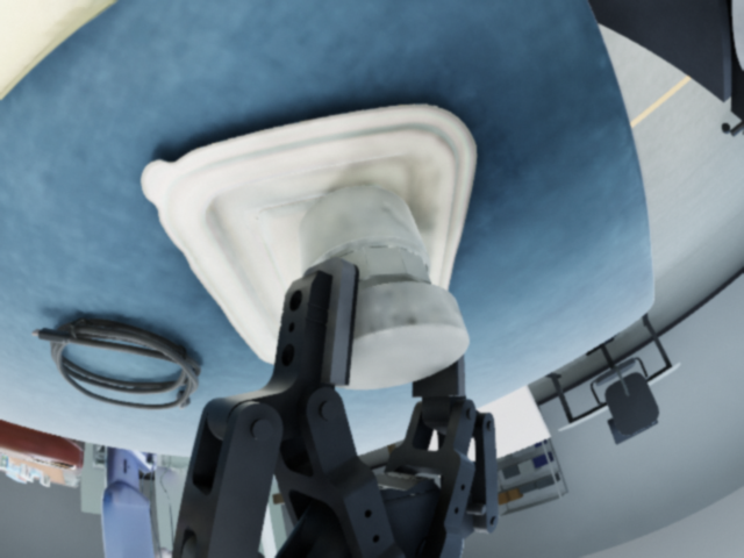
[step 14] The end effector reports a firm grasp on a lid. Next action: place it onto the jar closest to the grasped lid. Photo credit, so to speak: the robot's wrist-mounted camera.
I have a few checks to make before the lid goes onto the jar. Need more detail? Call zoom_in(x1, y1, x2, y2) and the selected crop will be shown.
zoom_in(260, 150, 540, 430)
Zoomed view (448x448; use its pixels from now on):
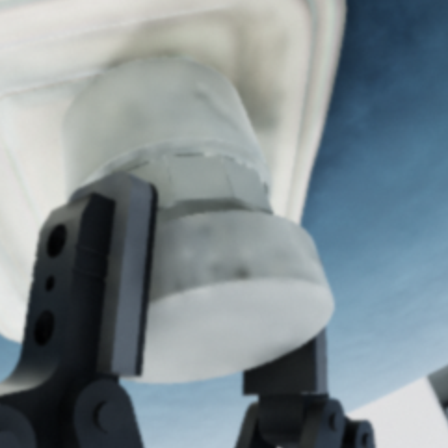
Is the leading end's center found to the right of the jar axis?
Yes
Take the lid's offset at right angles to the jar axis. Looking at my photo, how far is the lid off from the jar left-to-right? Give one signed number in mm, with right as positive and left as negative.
+2.5 mm
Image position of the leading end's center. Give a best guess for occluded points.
[200, 278]
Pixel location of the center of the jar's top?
[184, 261]
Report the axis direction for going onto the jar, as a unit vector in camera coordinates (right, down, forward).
[-0.21, -0.79, 0.58]
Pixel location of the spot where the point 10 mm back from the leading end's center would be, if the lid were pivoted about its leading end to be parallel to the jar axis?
[210, 317]
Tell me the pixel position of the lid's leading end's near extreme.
[185, 215]
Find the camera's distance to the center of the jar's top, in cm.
13.0 cm
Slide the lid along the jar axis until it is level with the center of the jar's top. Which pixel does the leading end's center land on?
[195, 259]
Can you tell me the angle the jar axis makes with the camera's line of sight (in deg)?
60
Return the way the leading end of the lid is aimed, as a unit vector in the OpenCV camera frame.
[-0.18, -0.80, 0.57]
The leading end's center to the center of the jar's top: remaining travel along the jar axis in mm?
5.2 mm
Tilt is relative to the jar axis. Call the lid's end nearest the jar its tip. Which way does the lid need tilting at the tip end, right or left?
Left
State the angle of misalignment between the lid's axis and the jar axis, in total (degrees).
2
